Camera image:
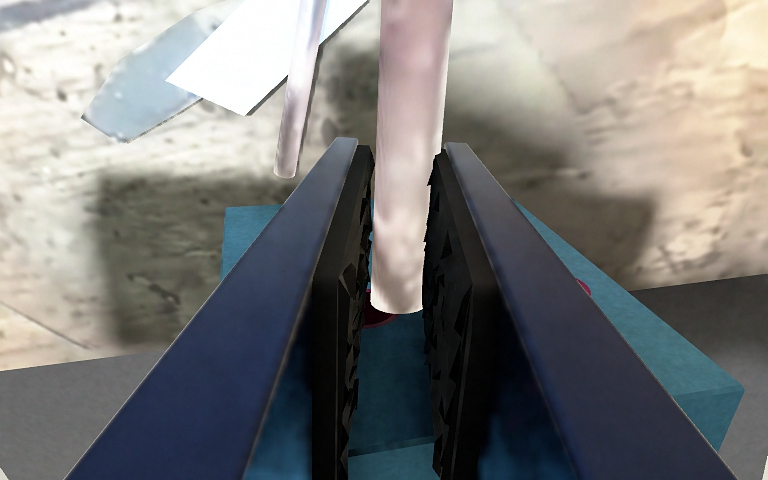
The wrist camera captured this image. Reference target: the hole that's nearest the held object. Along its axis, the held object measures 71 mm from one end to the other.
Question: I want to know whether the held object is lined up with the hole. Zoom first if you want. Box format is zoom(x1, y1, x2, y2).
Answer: zoom(240, 50, 560, 370)
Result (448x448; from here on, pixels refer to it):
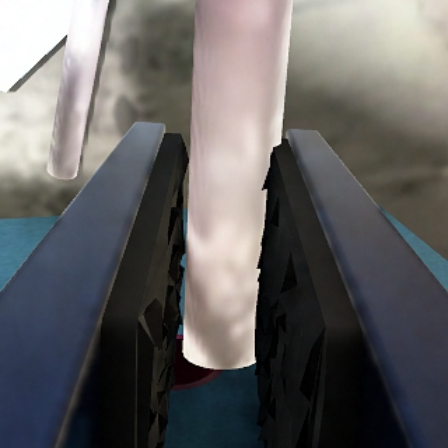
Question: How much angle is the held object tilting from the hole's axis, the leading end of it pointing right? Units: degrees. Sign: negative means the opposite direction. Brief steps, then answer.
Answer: Leading end at (223, 351)
30 mm back along its center line: (237, 113)
If it were straight, that would be at (235, 118)
The difference has a component of 2.1 px right
At about 9.06 px/mm, that's 2.1 / 9.06 = 0.2 mm
Its back end leans asin(0.2 / 30) = 0° that way
So: 0
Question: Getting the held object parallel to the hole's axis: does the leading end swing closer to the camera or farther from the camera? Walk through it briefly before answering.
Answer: Leading end at (223, 351)
30 mm back along its center line: (237, 113)
If it were straight, that would be at (235, 118)
The difference has a component of 5.2 px farther from the camera
At about 2.32 px/mm, that's 5.2 / 2.32 = 2.2 mm
Its back end leans asin(2.2 / 30) = 4° that way, so its leading end points closer to the camera
So: Farther
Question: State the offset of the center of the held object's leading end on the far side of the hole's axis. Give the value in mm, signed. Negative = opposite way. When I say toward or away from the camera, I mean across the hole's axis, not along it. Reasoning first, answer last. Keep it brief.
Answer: Leading end at (223, 351), hole at (173, 361)
Gap along the axis ≈ 2.4 mm
Pushed straight in, it lands at (222, 367)
Its miss has a component of 4.0 px closer to the camera
Scale that way ≈ 4.33 px/mm
Offset = 4.0 / 4.33 = 0.9 mm
So: -0.9
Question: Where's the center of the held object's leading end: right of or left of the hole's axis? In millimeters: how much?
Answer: 6.4 mm right
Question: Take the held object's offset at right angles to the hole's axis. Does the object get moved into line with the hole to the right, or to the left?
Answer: left
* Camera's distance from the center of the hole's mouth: 9.6 cm
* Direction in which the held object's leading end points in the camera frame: [-0.04, 0.93, 0.37]
